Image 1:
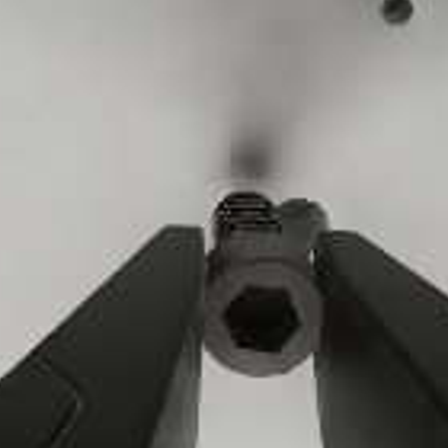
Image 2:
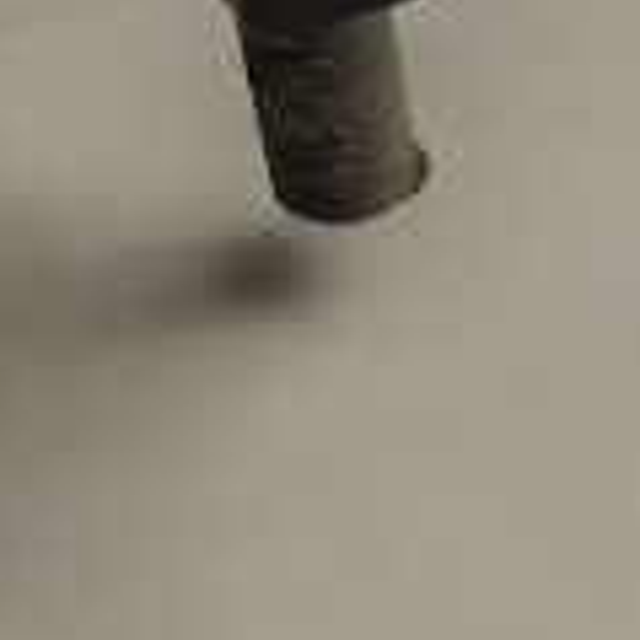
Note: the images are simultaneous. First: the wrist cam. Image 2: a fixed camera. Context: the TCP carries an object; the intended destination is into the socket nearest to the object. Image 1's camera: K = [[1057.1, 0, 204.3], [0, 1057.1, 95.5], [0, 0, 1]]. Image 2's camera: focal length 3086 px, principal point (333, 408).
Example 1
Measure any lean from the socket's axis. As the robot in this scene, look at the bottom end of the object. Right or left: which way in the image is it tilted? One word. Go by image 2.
right

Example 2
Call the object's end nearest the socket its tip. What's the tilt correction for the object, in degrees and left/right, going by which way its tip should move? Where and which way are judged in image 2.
10° left

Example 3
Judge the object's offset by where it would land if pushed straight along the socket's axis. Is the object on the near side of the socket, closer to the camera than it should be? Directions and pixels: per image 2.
Yes

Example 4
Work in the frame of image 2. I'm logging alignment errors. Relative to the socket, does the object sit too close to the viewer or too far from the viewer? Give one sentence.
It sits too close to the viewer.

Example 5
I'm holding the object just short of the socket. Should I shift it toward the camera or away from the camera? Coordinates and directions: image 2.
I should shift it away from the camera.

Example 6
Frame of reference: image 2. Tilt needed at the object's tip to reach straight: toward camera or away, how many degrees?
Toward, 8°

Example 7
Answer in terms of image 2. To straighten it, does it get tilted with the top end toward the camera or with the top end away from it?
Top away
